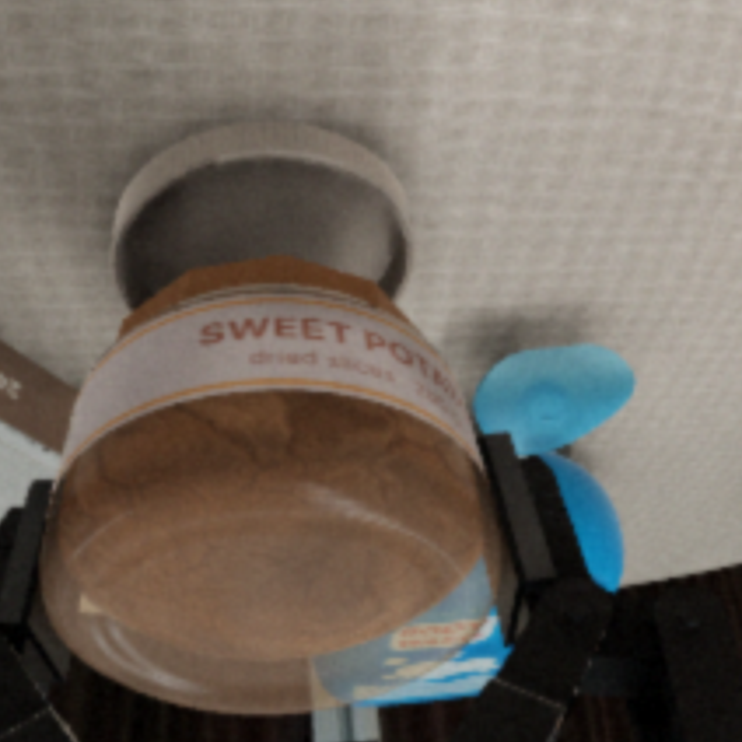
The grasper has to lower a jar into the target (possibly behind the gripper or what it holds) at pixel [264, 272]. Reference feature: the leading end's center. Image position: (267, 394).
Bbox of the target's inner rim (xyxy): [121, 159, 406, 359]
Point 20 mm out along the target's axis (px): (266, 330)
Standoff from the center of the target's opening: 42 mm
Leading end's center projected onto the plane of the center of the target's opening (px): (262, 263)
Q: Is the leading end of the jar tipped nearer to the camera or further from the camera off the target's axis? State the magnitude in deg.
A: 13.4° further
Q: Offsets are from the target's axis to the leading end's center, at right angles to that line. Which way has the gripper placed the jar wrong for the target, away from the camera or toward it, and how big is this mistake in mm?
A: Toward the camera, 3 mm.
